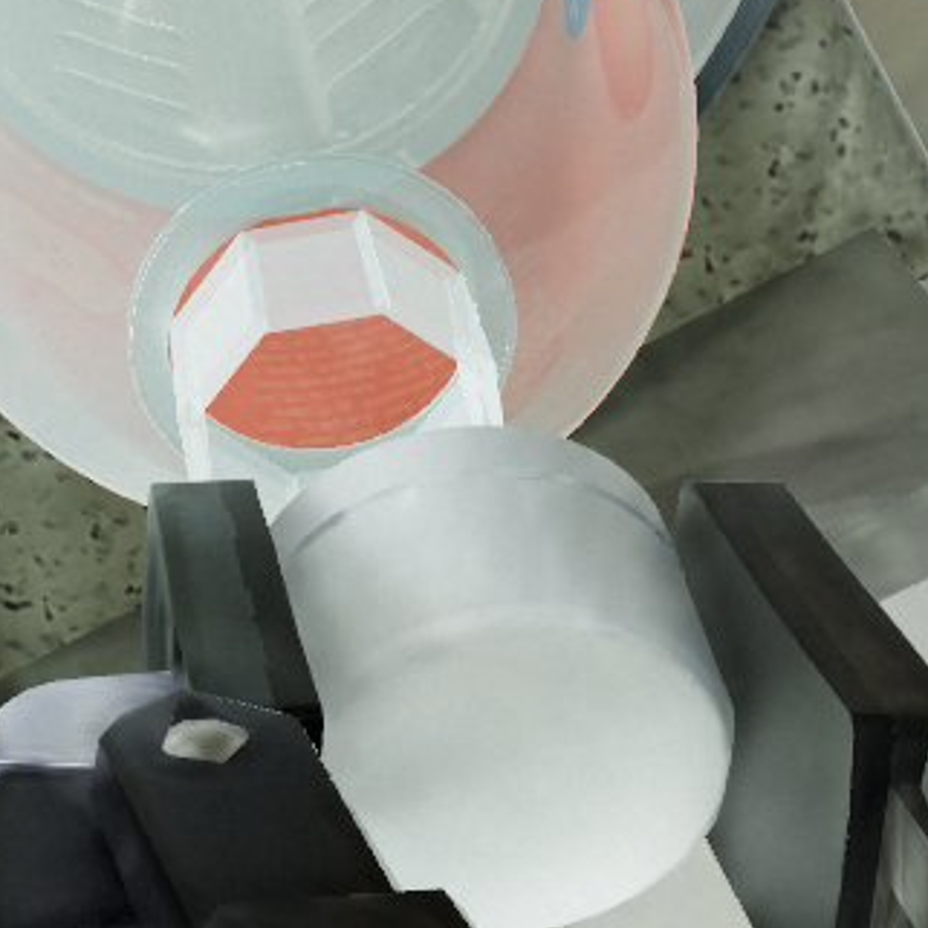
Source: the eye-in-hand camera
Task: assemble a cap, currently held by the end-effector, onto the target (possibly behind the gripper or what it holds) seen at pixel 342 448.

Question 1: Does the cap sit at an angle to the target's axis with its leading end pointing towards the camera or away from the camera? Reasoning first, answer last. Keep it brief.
Leading end at [455, 593]
20 mm back along its center line: [509, 791]
If it were straight, that would be at [498, 752]
The difference has a component of 42.5 px away from the camera
At about 12.6 px/mm, that's 42.5 / 12.6 = 3.4 mm
Its tail end leans asin(3.4 / 20) = 10° that way, so its leading end points towards the camera
So: towards
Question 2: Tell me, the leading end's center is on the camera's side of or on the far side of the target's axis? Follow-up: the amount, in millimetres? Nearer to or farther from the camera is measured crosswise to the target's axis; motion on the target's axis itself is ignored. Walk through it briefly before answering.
Leading end at [455, 593], target at [342, 448]
Gap along the axis ≈ 10.3 mm
Pushed straight on, it lands at [437, 523]
Its miss has a component of 92.8 px away from the camera
Scale that way ≈ 11.44 px/mm
Offset = 92.8 / 11.44 = 8.1 mm
So: far side, 8.1 mm
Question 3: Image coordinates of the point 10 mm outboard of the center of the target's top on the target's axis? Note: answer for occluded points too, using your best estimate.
[355, 513]
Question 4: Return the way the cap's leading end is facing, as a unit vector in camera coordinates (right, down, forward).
[0.01, -0.56, 0.83]
